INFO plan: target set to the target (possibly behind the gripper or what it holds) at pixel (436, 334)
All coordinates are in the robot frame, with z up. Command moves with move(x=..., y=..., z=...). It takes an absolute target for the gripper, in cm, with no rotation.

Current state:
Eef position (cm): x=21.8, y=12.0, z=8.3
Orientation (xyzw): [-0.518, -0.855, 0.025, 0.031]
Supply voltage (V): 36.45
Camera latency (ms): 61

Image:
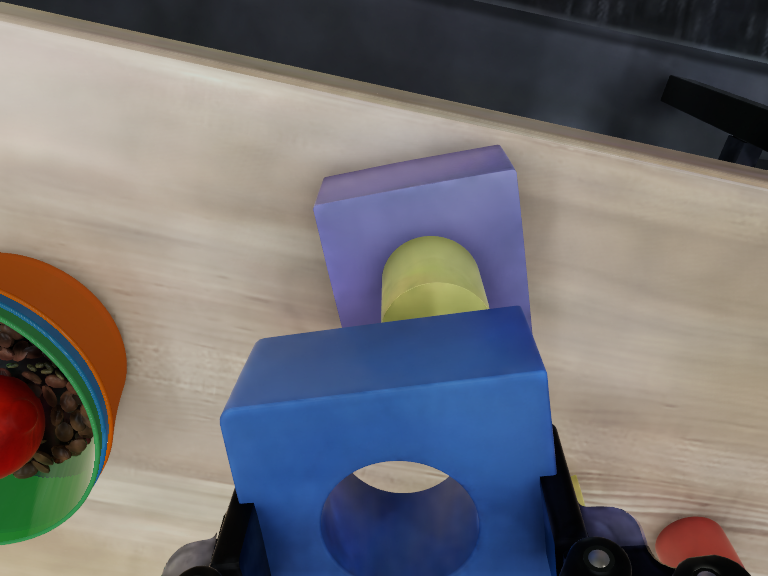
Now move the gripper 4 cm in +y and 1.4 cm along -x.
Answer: move(x=20.4, y=16.0, z=8.3)

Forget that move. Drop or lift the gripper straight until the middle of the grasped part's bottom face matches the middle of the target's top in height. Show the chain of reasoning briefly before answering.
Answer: Now at x=21.8, y=12.0, z=8.3
Move by x=0.0, y=0.0, z=-3.7
x: 21.8 + 0.0 = 21.8
y: 12.0 + 0.0 = 12.0
z: 8.3 - 3.7 = 4.6
=> move(x=21.8, y=12.0, z=4.6)
